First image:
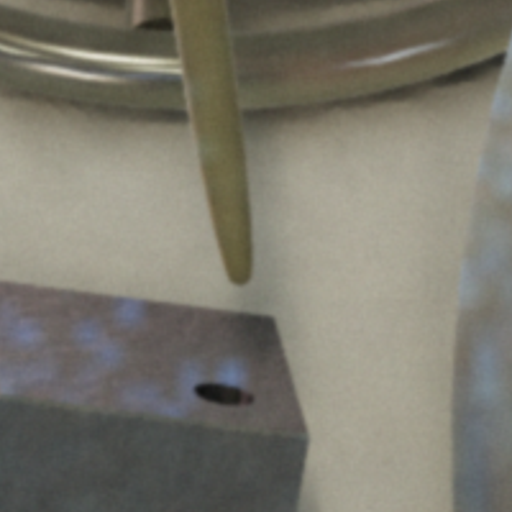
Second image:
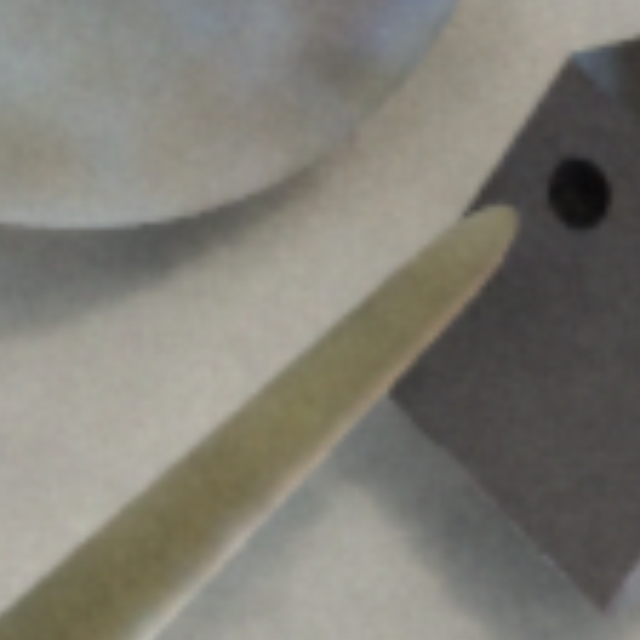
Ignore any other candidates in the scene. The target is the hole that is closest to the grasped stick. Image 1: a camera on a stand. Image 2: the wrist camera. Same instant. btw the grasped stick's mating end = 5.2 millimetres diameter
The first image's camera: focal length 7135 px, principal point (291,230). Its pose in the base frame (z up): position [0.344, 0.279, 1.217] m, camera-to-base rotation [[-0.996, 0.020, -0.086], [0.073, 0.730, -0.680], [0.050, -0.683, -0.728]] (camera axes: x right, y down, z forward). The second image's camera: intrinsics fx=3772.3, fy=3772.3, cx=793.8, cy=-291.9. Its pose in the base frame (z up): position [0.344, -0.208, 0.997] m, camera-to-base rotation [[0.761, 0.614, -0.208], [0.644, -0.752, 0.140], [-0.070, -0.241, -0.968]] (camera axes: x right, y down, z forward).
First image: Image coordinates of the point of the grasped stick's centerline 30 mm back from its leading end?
(203,36)
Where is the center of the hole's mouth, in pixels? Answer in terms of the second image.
(579,193)
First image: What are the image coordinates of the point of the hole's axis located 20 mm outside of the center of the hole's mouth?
(256,210)
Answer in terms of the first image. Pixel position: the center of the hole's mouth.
(224,394)
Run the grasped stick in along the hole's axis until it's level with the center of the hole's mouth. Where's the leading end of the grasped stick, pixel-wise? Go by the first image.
(220,395)
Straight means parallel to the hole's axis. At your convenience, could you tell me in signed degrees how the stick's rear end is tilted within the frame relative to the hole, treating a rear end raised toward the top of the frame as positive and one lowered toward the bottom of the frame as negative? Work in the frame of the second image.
-6°
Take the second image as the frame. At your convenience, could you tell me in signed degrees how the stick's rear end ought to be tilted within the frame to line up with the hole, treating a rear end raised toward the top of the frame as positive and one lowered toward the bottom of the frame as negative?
+6°
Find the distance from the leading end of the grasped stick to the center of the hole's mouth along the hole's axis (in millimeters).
12.4 mm
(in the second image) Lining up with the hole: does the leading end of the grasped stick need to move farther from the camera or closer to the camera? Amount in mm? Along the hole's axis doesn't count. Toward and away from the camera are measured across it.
Farther, 0.4 mm
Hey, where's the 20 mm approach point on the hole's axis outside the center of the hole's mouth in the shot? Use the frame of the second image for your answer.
(447,234)
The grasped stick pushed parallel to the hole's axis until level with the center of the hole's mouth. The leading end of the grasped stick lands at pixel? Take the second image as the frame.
(583,194)
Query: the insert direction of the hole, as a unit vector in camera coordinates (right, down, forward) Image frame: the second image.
[0.49, -0.05, 0.87]
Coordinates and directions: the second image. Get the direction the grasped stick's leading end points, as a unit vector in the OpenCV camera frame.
[0.09, -0.03, 1.00]
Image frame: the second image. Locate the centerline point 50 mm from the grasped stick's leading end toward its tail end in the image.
(382,336)
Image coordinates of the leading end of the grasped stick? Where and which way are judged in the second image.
(503,218)
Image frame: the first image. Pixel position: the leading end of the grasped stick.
(241,281)
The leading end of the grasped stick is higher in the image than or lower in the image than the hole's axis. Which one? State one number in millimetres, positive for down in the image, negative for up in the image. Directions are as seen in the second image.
0.1
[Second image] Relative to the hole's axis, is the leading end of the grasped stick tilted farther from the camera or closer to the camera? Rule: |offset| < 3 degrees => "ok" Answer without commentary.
Farther
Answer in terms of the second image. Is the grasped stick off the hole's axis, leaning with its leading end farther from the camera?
Yes
